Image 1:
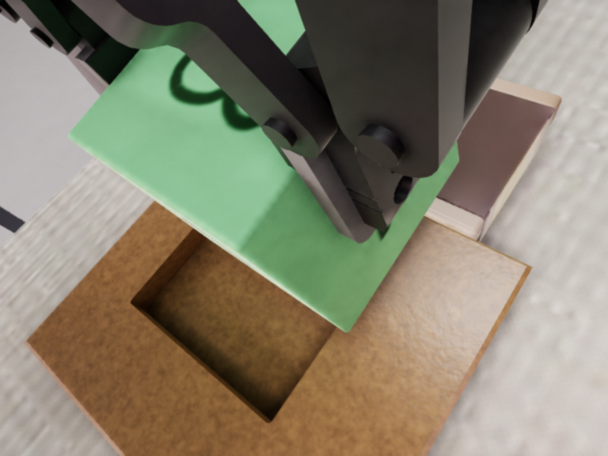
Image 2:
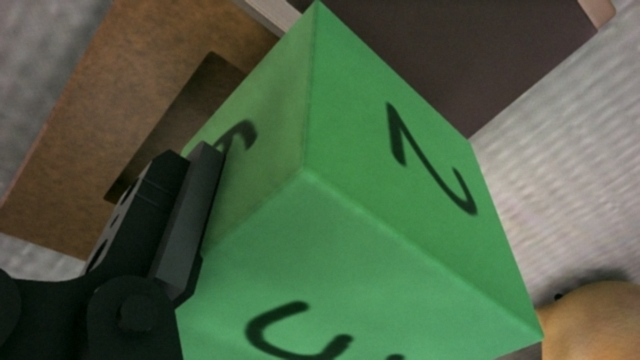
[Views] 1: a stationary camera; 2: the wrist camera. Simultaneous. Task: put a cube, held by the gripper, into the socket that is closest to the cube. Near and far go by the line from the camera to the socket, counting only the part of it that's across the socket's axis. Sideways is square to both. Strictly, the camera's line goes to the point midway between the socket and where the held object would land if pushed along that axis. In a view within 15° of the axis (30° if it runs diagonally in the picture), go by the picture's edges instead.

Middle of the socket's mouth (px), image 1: (255, 274)
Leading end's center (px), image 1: (325, 203)
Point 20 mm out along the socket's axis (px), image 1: (235, 249)
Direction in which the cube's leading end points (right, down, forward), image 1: [0.37, 0.42, 0.83]
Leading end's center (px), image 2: (324, 145)
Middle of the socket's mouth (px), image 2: (242, 180)
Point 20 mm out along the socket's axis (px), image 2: (242, 221)
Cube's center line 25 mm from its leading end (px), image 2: (323, 200)
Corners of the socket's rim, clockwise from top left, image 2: (210, 49), (378, 163), (263, 266), (101, 199)
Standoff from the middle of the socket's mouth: 0.80 cm
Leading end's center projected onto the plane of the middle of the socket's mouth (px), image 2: (321, 131)
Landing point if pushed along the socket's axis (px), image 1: (329, 215)
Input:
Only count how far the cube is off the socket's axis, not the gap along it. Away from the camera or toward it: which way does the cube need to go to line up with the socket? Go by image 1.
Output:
toward
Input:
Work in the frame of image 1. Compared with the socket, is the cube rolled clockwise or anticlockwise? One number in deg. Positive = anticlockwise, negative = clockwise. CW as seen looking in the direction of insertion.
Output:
-1
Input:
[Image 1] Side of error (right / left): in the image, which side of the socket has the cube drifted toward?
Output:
Right
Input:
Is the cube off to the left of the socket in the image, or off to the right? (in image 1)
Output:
It's off to the right.
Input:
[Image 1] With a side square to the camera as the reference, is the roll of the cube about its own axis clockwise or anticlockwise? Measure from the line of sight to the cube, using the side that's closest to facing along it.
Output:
Anticlockwise
